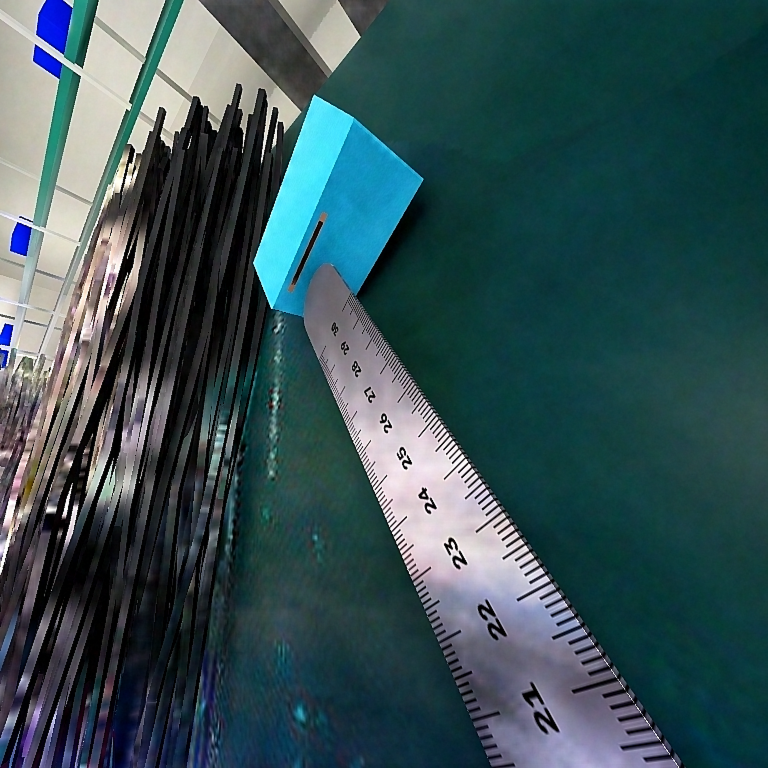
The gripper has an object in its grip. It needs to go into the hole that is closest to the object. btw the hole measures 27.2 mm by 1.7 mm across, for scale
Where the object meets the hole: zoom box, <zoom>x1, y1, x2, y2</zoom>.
<zoom>210, 180, 500, 470</zoom>
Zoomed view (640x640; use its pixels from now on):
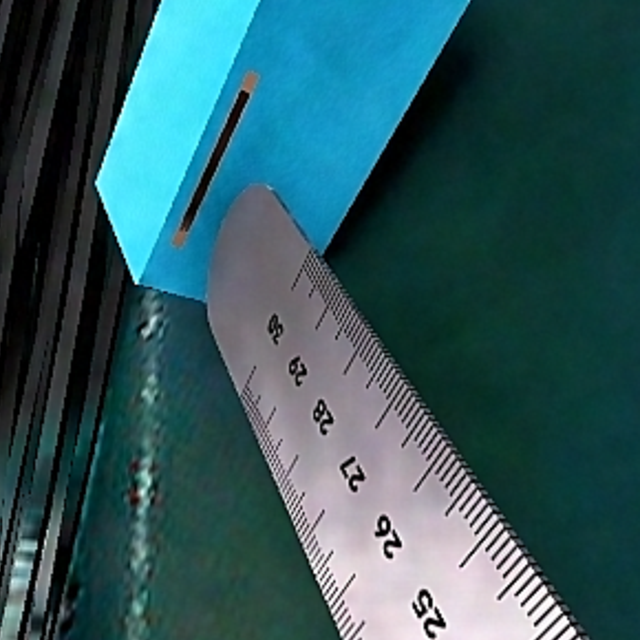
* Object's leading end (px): (222, 228)

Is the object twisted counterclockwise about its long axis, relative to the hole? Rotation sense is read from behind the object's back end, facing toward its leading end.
Yes
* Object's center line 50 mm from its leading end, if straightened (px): (333, 423)
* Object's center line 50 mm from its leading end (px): (318, 407)

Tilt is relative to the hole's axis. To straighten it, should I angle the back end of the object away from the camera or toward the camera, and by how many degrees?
Away from the camera, 5 degrees

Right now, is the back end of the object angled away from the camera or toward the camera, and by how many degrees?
Toward the camera, 5 degrees
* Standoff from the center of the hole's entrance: 8.1 mm
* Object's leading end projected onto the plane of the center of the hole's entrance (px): (209, 205)

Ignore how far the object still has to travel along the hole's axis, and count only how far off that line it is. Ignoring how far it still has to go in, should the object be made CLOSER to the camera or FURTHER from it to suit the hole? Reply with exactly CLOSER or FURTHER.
CLOSER
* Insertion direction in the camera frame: [-0.44, -0.71, 0.55]
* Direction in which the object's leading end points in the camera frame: [-0.40, -0.67, 0.62]
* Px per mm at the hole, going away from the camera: 5.5
